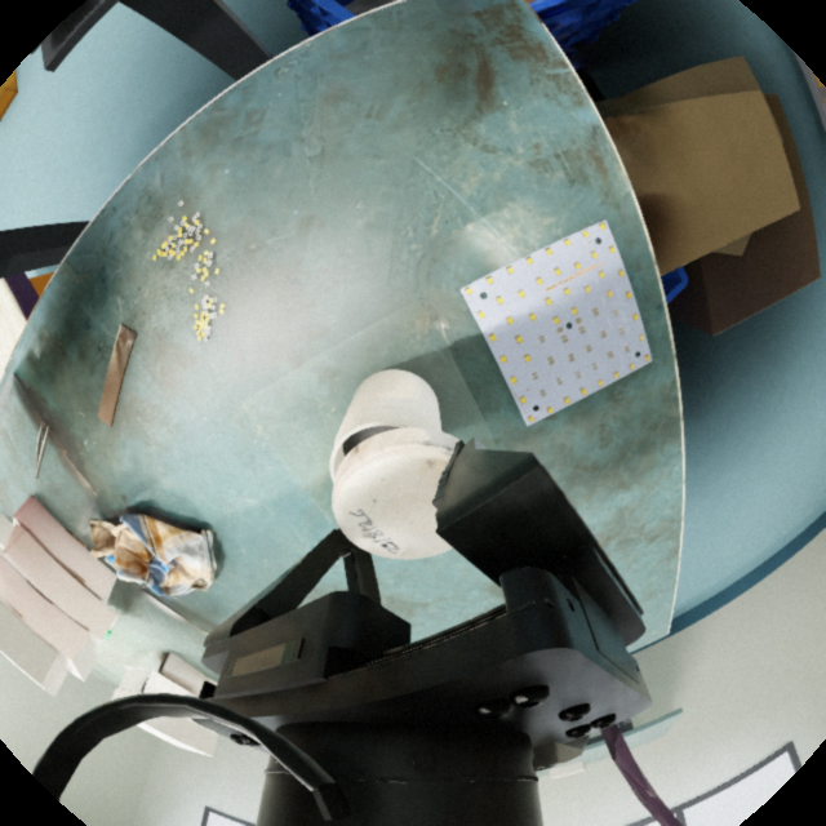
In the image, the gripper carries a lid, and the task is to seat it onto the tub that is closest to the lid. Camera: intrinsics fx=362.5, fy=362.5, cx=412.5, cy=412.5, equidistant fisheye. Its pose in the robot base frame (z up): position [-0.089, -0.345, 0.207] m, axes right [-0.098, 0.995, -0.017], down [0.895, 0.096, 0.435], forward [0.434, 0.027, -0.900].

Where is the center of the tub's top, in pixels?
[386, 473]
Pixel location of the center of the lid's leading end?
[409, 488]
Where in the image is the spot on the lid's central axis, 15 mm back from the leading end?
[412, 514]
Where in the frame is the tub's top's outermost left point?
[329, 467]
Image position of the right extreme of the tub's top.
[443, 478]
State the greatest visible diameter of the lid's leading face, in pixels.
148 px
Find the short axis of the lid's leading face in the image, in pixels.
109 px
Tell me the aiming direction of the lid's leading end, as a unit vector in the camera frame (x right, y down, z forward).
[-0.08, -0.51, 0.85]
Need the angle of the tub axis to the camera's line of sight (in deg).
36°
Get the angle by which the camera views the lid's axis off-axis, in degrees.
43°
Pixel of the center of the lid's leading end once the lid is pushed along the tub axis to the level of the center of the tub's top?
[410, 468]
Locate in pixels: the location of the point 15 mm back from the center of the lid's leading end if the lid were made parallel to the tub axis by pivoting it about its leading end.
[408, 512]
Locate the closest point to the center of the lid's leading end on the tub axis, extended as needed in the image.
[383, 493]
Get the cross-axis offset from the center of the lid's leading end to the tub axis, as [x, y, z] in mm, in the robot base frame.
[4.1, -10.7, 0.0]
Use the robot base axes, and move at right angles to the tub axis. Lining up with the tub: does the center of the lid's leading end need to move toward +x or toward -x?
+x
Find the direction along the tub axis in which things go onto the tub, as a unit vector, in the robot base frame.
[0.00, 0.00, -1.00]
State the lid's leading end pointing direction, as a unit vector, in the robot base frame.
[-0.08, -0.11, -0.99]
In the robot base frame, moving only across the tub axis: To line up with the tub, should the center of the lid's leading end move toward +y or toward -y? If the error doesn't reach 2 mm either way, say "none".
-y
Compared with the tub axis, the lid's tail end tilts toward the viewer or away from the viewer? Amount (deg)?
Away, 5°
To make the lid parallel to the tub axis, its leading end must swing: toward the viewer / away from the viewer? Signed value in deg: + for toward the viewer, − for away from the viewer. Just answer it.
-5
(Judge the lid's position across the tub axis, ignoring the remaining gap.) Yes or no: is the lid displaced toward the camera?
Yes
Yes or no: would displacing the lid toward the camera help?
No
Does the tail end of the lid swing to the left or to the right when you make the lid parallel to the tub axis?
Left
